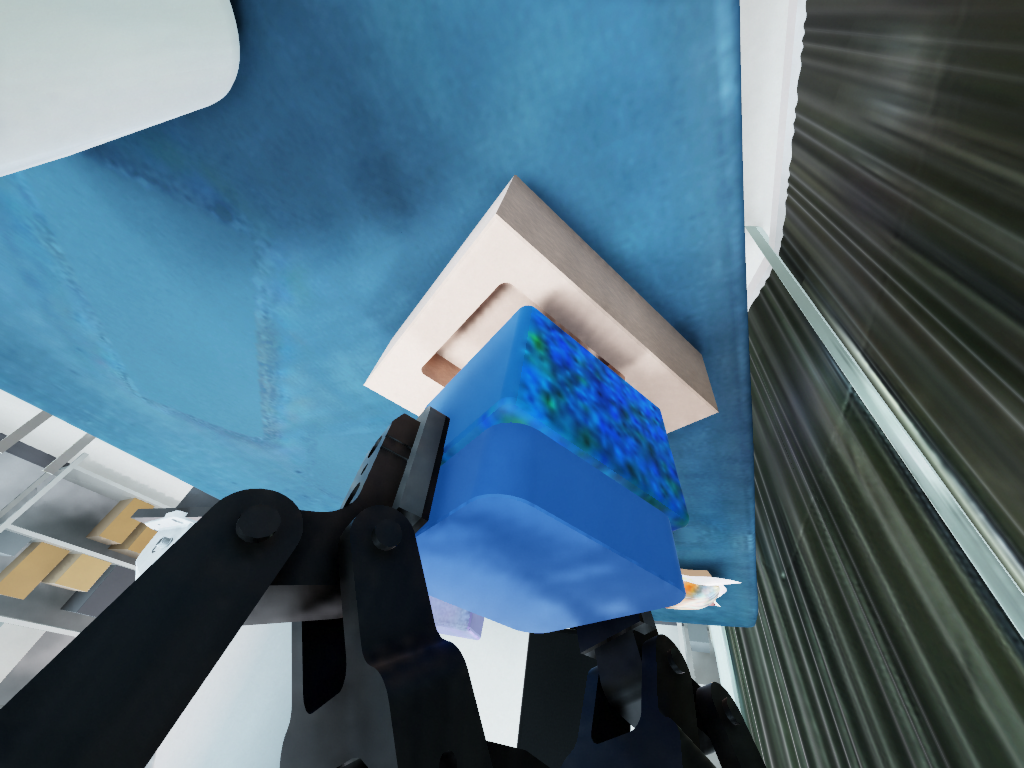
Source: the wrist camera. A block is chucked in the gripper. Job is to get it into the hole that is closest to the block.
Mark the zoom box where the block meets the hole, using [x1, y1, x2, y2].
[260, 90, 880, 710]
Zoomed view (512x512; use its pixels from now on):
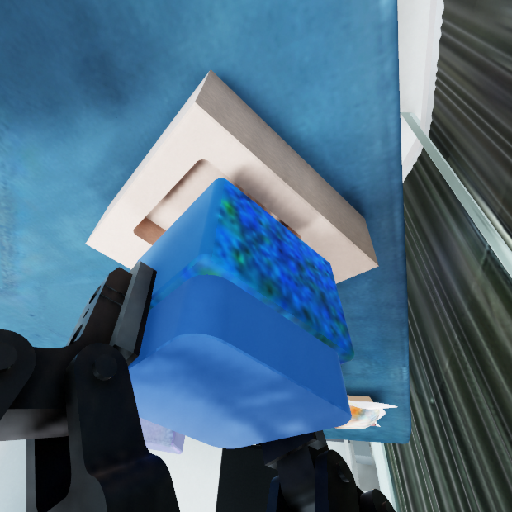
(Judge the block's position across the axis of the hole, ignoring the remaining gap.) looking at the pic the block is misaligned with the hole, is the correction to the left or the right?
to the left
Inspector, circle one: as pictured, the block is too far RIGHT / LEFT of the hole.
Right
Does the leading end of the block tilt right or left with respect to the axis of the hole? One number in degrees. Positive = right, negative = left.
-1.5
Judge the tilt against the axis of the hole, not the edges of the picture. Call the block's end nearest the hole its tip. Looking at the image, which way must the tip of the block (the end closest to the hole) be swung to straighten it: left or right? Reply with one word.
right
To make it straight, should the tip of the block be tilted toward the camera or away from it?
The tip should be tilted 6.3° toward the camera.
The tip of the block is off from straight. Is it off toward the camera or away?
away
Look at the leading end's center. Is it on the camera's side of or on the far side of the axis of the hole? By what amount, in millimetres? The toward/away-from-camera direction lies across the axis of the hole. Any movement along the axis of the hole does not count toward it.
Camera's side, 6.1 mm
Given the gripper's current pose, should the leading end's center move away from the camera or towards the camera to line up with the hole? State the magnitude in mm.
Away, 6.1 mm
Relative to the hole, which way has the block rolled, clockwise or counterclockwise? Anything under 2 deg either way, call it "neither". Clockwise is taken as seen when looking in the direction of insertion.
neither
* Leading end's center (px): (228, 265)
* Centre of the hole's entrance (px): (212, 235)
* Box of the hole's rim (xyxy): [130, 155, 304, 287]
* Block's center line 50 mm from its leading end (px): (217, 372)
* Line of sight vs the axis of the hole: 45.9 deg
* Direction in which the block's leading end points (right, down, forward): [0.12, -0.65, 0.75]
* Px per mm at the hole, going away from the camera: 1.3
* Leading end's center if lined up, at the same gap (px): (205, 269)
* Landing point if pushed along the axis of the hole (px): (233, 230)
